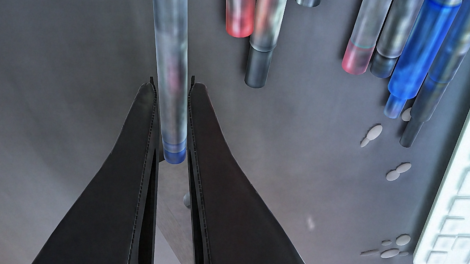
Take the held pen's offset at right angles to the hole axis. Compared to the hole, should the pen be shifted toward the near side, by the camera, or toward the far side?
Toward the far side, 4.5 mm.

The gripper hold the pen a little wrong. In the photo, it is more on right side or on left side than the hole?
Left side

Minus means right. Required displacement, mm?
-7.2 mm

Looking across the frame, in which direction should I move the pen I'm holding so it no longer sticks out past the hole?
To the right.
